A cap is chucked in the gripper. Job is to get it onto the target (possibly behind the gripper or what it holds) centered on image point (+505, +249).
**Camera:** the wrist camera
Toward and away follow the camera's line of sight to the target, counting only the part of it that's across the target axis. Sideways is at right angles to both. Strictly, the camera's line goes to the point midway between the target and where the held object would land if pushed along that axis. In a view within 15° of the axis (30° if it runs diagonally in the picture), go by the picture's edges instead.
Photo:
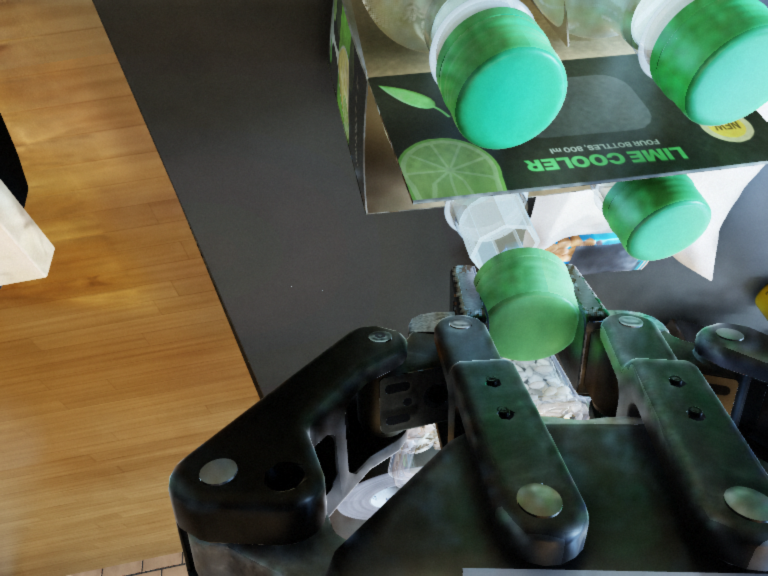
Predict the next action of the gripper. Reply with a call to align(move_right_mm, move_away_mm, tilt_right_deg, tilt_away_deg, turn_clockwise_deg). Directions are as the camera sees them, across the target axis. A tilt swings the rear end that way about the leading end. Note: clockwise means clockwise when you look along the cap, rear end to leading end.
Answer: align(-0.2, 0.5, 7, 13, 0)

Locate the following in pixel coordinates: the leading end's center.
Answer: (520, 284)

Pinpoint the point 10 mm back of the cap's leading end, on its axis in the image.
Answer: (526, 309)

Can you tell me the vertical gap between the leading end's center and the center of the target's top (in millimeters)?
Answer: 13.9

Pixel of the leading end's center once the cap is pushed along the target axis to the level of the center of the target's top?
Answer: (505, 248)

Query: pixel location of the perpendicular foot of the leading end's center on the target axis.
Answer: (520, 285)

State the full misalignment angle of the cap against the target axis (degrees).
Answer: 15
